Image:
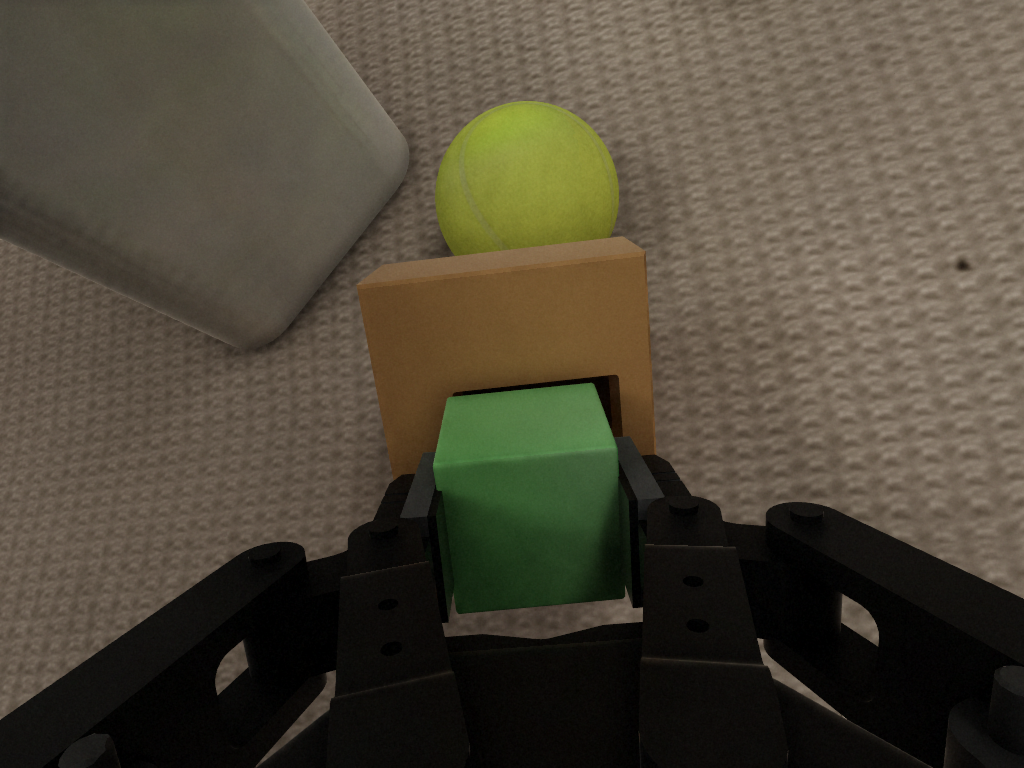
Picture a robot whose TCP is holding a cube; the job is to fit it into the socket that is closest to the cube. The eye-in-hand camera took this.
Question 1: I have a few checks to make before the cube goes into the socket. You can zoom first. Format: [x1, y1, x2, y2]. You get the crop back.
[390, 260, 740, 610]
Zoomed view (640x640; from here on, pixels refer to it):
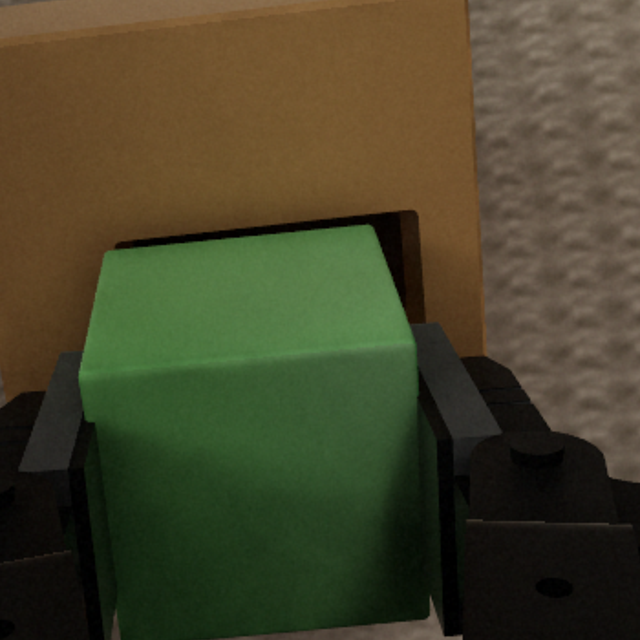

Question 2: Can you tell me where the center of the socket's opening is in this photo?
(280, 364)

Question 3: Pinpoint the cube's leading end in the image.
(250, 356)

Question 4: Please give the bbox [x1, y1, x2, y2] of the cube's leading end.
[103, 221, 388, 481]

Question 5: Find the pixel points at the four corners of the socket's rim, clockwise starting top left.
(113, 242), (417, 208), (436, 479), (153, 508)

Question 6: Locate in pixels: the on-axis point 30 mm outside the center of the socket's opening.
(291, 473)

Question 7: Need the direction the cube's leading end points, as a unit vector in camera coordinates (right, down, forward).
[-0.01, -0.35, 0.94]

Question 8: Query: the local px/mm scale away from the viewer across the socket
6.5

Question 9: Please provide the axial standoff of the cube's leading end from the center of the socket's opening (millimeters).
1.4

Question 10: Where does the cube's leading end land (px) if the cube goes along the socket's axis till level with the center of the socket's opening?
(250, 352)

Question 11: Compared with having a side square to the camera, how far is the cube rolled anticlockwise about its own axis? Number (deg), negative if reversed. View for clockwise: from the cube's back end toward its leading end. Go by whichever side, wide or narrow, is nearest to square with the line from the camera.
1

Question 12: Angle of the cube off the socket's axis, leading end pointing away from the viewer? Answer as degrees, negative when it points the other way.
-2

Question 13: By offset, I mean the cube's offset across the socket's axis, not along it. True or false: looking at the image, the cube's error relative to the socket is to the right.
False

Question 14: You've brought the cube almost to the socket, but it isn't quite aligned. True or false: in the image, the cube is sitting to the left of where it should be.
True

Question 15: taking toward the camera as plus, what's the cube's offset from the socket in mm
+2.2 mm

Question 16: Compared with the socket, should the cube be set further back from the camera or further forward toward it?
Further back

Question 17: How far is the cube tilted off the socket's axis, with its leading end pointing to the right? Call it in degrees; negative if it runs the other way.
-1
